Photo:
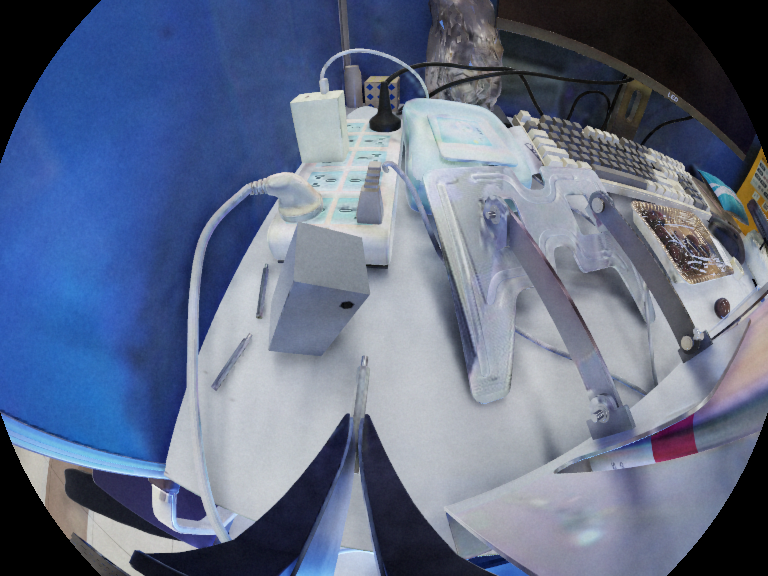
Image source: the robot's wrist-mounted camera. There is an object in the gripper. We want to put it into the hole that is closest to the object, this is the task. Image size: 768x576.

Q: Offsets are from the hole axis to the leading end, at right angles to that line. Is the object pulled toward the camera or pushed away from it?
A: pushed

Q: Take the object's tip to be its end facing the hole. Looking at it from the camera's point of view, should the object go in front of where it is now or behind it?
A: front

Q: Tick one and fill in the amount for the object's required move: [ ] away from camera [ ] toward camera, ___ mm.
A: Toward camera, 5.1 mm

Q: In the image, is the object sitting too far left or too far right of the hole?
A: Right

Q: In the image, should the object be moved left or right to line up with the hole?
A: Left

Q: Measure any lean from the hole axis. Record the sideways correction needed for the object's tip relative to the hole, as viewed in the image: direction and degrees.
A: Left, 13°

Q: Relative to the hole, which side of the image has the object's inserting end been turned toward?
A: Right

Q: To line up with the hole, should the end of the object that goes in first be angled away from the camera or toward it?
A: toward
